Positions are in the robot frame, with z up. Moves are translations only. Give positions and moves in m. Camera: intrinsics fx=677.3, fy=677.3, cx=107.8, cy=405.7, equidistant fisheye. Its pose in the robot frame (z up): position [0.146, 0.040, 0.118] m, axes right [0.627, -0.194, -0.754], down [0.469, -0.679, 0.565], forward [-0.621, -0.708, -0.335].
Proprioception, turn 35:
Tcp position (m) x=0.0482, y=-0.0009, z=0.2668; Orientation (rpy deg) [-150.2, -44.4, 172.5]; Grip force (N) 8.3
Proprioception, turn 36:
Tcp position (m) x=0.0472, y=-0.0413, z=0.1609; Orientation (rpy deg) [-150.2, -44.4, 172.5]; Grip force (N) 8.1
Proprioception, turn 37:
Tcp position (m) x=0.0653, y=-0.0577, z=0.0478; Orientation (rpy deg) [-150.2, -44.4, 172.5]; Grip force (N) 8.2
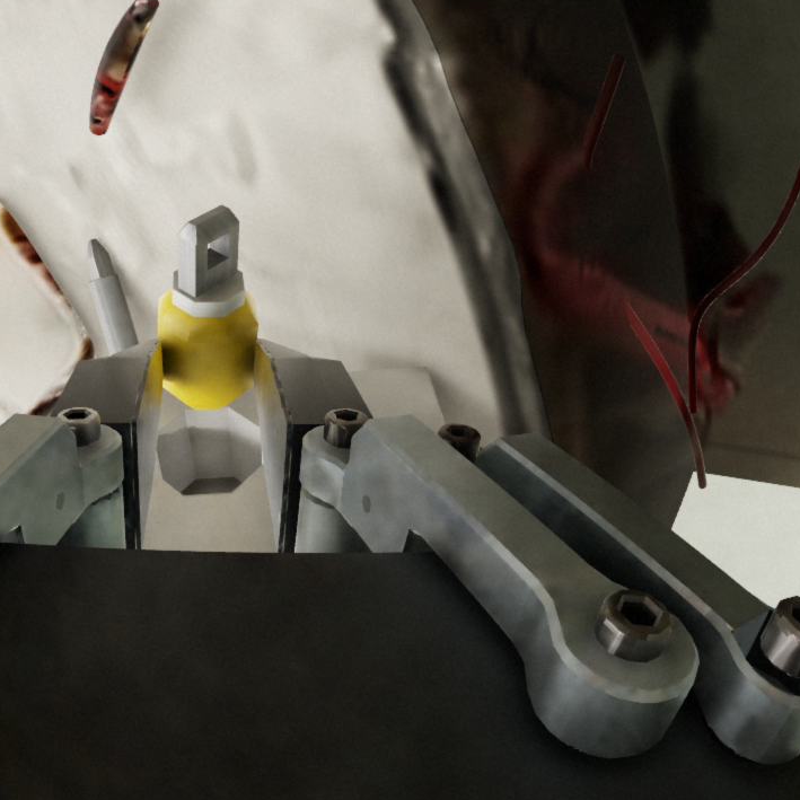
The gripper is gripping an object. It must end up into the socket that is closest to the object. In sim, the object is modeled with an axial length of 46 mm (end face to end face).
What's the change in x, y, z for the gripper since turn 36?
x=0.0181, y=-0.0164, z=-0.1131

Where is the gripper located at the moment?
x=0.0653, y=-0.0577, z=0.0478

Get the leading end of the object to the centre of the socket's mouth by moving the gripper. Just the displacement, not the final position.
x=0.0053, y=-0.0094, z=0.0062

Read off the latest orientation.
[-150.2, -44.4, 172.5]
